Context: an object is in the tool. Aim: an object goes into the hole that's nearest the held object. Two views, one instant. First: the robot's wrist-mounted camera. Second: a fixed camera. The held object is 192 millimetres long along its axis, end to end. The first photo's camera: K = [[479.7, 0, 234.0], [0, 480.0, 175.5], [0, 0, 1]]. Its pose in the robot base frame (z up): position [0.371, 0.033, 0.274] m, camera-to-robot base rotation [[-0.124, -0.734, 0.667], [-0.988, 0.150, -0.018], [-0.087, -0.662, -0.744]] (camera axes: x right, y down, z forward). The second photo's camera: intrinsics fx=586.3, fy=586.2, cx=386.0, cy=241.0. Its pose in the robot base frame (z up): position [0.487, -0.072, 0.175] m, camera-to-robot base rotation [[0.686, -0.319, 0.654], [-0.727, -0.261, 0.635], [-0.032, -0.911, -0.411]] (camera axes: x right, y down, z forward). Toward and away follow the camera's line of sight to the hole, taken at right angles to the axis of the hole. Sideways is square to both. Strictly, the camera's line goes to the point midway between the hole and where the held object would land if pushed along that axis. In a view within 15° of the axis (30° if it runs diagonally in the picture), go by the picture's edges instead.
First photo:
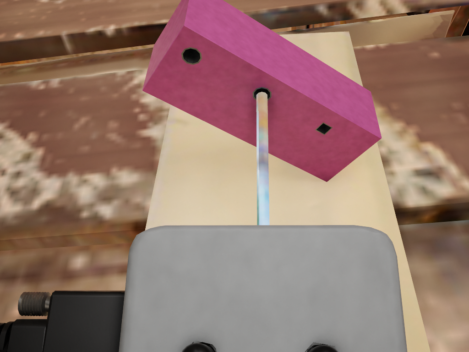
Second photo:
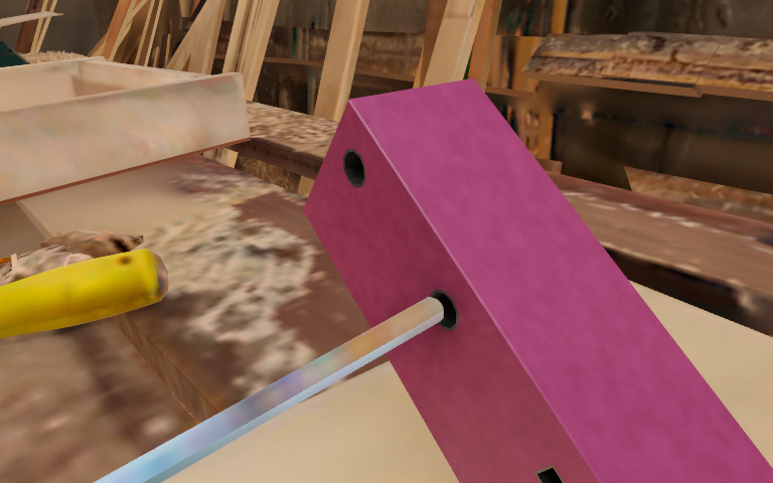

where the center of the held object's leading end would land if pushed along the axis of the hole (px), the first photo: (261, 92)
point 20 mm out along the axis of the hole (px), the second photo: (378, 339)
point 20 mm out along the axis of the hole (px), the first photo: (262, 118)
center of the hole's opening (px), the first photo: (262, 94)
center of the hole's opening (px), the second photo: (443, 310)
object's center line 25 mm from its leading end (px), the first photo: (262, 127)
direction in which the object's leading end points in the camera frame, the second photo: [0.79, -0.36, 0.50]
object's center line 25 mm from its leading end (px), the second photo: (356, 352)
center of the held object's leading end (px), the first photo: (261, 93)
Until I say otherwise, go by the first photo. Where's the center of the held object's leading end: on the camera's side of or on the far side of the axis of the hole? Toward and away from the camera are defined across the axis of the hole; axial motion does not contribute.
camera's side
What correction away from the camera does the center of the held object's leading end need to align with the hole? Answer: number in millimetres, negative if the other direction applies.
1.6
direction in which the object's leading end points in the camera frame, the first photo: [0.03, -0.81, 0.58]
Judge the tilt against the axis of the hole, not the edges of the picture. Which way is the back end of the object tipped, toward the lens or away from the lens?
Away from the lens
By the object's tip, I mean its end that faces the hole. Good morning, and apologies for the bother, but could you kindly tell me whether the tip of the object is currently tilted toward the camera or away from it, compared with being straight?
Toward
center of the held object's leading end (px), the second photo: (439, 306)
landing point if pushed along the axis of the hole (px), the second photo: (443, 304)
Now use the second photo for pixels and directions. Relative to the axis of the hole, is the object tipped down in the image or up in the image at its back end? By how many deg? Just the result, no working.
4.6° down
